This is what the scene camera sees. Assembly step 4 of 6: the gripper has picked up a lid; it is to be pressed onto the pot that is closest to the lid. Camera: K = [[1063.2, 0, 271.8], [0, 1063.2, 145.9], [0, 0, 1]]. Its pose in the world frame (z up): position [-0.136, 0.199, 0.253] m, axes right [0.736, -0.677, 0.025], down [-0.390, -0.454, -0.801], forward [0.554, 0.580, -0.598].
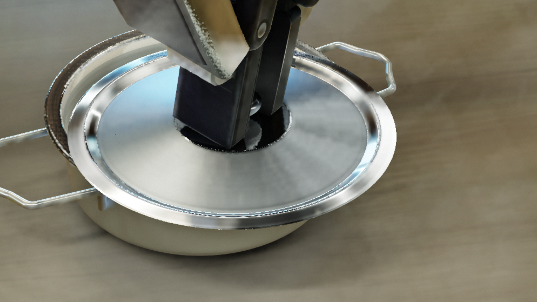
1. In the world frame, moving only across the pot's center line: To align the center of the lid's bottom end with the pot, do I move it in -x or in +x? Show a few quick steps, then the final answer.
Move right ≈ -9.7 mm, along [0.77, -0.64, 0.00]
Move away from the camera ≈ 23.4 mm, along [0.64, 0.77, 0.00]
x: -9.7 × 0.77 + 23.4 × 0.64 = 7.5 mm
Answer: +x

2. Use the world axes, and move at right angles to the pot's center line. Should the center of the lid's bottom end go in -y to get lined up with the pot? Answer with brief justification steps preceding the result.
Move right ≈ -9.7 mm, along [0.77, -0.64, 0.00]
Move away from the camera ≈ 23.4 mm, along [0.64, 0.77, 0.00]
y: -9.7 × -0.64 + 23.4 × 0.77 = 24.2 mm
Answer: No

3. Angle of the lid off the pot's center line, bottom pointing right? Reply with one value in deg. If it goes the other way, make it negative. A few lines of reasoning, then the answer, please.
Bottom at x=232, y=129
10 mm back along its center line: x=232, y=102
If it were straight, that would be at x=232, y=102
The difference has a component of 0.1 px right
At about 3.37 px/mm, that's 0.1 / 3.37 = 0.0 mm
Its tail end leans asin(0.0 / 10) = 0° that way
Answer: 0

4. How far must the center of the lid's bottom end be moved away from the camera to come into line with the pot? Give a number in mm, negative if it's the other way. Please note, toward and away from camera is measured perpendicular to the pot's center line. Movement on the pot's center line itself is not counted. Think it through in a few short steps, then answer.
Bottom at x=232, y=129, pot at x=201, y=98
Gap along the axis ≈ 4.2 mm
Pushed straight on, it lands at x=232, y=141
Its miss has a component of 43.2 px towards the camera
Scale that way ≈ 1.84 px/mm
Offset = 43.2 / 1.84 = 23.5 mm
Answer: 23.5

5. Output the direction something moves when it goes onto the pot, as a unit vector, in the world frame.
[0.00, 0.00, -1.00]

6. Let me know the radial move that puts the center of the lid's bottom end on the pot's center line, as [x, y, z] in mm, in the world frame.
[7.6, 24.2, 0.0]

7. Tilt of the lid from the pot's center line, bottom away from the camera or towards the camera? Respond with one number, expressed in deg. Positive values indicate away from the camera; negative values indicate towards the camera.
-1

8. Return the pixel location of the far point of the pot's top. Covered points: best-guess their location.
x=202, y=19

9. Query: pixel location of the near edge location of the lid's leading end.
x=235, y=233

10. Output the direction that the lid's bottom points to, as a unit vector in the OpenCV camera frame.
[-0.03, 0.81, 0.58]

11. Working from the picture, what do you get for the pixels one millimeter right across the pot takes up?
3.1

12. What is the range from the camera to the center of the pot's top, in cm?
34.4 cm

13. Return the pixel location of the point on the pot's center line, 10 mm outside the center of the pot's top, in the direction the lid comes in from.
x=201, y=71
